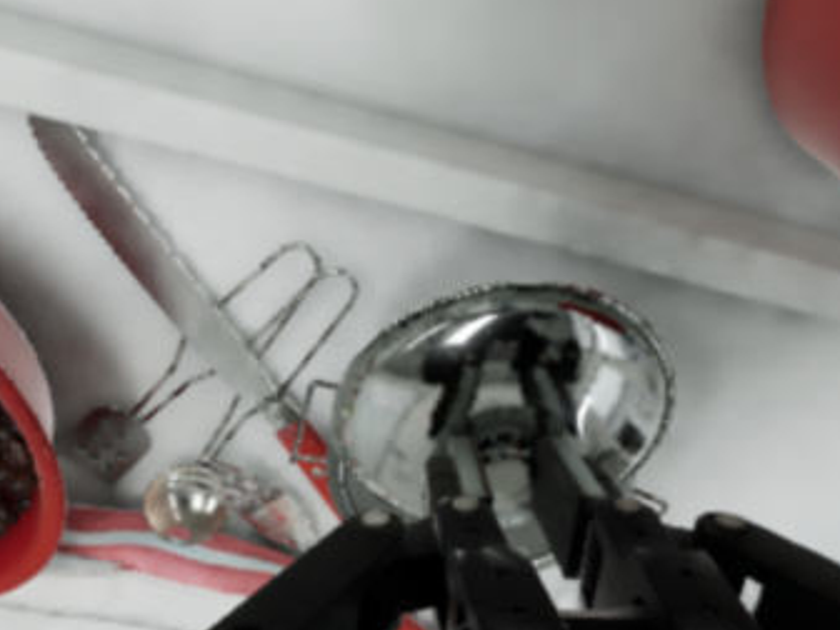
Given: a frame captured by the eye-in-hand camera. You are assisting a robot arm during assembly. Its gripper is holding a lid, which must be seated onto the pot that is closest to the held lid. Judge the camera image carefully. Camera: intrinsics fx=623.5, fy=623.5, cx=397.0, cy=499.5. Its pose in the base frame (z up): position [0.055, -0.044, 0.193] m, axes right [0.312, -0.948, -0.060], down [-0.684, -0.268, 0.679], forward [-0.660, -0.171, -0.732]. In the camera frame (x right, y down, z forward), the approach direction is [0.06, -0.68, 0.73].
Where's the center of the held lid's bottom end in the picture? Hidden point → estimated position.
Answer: [498, 426]

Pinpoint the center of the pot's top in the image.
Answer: [477, 485]

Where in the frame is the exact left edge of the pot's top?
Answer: [328, 496]

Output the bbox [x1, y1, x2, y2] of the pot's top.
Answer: [325, 348, 636, 583]

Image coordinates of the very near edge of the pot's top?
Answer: [465, 348]

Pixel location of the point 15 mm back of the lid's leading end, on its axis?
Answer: [504, 465]

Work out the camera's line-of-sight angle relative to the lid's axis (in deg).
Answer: 45.9°

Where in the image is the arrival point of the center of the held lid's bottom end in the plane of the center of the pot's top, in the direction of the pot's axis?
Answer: [497, 409]

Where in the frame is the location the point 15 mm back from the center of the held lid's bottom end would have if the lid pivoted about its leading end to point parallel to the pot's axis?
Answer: [502, 459]

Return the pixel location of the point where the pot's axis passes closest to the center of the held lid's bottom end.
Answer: [478, 502]

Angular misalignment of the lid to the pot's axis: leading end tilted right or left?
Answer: left

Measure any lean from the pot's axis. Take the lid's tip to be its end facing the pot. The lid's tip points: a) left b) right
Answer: a

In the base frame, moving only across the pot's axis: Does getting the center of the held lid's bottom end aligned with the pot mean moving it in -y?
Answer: yes

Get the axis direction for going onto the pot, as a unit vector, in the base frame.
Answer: [0.00, 0.00, -1.00]

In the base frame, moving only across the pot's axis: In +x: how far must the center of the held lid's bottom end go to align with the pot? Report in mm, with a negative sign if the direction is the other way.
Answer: -29.3

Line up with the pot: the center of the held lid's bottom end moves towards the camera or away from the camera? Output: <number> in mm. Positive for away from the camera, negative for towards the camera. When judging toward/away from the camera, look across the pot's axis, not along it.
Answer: 29.0

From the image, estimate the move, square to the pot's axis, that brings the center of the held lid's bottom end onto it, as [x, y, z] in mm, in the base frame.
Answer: [-29.3, -6.3, 0.0]

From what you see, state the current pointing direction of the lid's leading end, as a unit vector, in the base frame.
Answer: [0.13, 0.11, -0.99]

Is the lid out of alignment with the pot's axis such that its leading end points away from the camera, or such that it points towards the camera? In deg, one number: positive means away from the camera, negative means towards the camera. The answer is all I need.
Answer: -9.6

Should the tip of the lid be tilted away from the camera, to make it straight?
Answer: Yes
